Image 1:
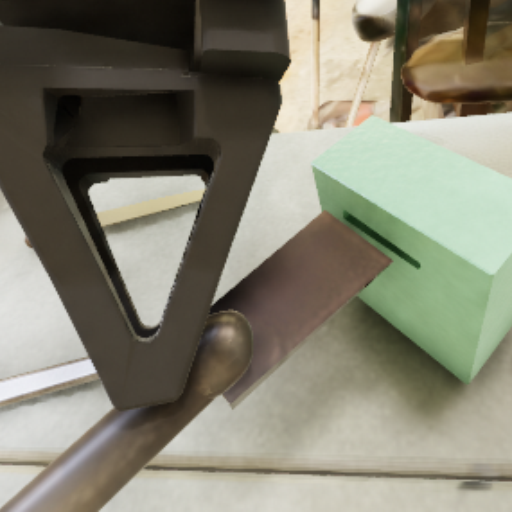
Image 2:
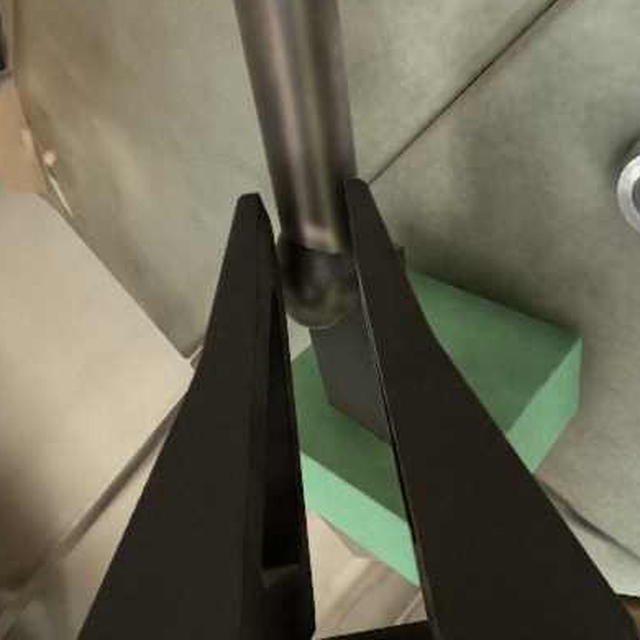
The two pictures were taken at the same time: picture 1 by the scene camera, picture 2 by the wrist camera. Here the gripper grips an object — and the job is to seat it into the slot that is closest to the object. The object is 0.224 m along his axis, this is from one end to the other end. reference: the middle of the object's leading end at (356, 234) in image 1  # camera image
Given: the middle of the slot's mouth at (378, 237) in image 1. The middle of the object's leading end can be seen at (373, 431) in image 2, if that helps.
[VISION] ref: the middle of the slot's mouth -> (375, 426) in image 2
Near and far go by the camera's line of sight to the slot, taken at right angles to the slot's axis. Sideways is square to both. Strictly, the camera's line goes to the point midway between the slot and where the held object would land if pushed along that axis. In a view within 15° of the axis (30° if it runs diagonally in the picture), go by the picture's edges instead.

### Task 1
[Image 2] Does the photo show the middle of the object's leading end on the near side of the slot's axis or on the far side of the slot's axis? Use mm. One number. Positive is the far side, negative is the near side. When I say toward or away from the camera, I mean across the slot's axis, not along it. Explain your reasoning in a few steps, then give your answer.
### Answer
Image 2: leading end at (373, 431), slot at (375, 426)
Image 1: leading end at (356, 234), slot at (378, 237)
Let g be the gap along the axis, d the offset away from image 2's camera, and s the offset to the right in image 2
s ≈ -0.7 mm
In image 2 it looks -1.0 mm out along the axis: 0.63 g + 0.77 d = -1.0
In image 1 it looks 4.3 mm out along the axis: 0.9 g + 0.07 d + 0.42 s = 4.3
Solving: g = 5.6 mm, d = -5.8 mm
Answer: -5.8
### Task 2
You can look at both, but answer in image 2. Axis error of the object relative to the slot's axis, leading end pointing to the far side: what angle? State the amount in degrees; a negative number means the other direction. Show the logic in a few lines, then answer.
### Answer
If it were straight, the object would be seen about 39° from end-on
It's seen about 40° from end-on
Its back end leans 40 - 39 = 1° to the far side, so its leading end points to the near side
Answer: -1
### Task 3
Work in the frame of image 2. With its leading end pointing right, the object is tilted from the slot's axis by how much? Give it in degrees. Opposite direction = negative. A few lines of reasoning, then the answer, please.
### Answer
Leading end at (373, 431)
50 mm back along its center line: (346, 274)
If it were straight, that would be at (333, 278)
The difference has a component of 13.8 px right
At about 4.94 px/mm, that's 13.8 / 4.94 = 2.8 mm
Its back end leans asin(2.8 / 50) = 3° that way, so its leading end points left
Answer: -3
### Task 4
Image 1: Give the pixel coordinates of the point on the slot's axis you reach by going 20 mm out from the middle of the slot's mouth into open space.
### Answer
(336, 278)
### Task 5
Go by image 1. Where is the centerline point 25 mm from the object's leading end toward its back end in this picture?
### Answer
(300, 286)
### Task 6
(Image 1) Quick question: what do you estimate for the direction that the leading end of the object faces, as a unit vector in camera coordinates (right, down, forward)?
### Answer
[0.73, -0.58, 0.37]
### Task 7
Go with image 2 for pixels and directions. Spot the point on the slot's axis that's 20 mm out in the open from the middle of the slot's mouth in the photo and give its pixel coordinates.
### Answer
(362, 375)
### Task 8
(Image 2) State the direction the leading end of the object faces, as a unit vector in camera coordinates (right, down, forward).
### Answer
[0.09, 0.78, 0.62]
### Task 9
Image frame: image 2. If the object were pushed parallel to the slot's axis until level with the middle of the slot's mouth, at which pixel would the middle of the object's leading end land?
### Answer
(377, 444)
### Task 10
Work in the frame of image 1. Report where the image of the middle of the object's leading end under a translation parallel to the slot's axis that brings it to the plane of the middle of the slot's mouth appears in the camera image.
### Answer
(368, 223)
